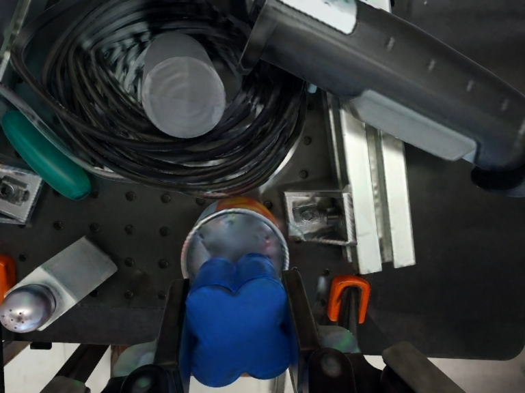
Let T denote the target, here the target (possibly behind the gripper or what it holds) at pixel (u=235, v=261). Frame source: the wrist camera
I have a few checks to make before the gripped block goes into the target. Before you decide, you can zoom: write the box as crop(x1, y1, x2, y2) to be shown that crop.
crop(170, 183, 380, 393)
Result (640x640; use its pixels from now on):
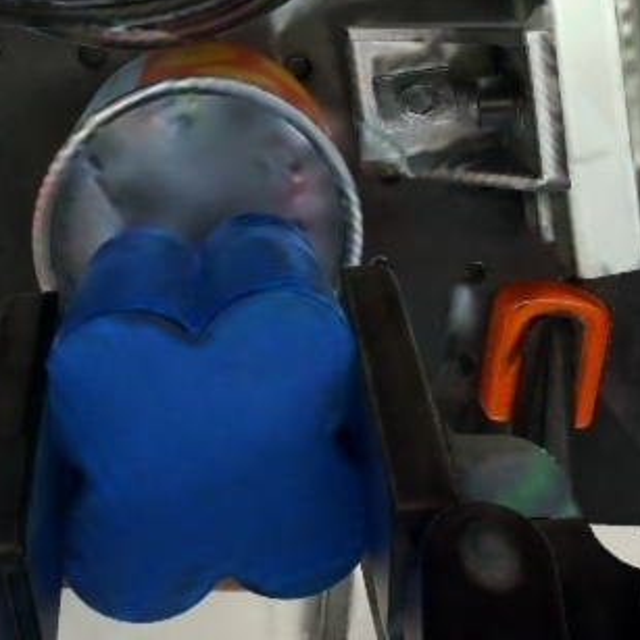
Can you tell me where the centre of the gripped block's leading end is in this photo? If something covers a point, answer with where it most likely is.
(207, 336)
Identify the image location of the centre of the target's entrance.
(199, 239)
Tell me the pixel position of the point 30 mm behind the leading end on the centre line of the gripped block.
(209, 419)
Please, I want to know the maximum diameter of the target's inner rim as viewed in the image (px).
295 px
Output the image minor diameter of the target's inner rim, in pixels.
279 px
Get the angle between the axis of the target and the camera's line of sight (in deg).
20°
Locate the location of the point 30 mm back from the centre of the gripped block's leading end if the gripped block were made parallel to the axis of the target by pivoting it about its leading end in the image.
(208, 444)
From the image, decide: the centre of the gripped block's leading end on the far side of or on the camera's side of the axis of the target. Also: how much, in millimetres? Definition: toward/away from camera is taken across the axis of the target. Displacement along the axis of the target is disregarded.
Far side, 0.7 mm
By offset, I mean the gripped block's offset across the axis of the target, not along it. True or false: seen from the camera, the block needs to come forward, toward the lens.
True
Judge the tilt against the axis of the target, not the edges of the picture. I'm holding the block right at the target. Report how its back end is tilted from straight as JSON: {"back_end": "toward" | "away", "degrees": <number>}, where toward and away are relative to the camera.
{"back_end": "toward", "degrees": 6}
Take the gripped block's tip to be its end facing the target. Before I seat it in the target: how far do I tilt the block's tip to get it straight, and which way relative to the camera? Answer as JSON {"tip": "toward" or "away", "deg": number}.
{"tip": "toward", "deg": 6}
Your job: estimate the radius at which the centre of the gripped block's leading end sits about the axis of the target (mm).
1.6 mm
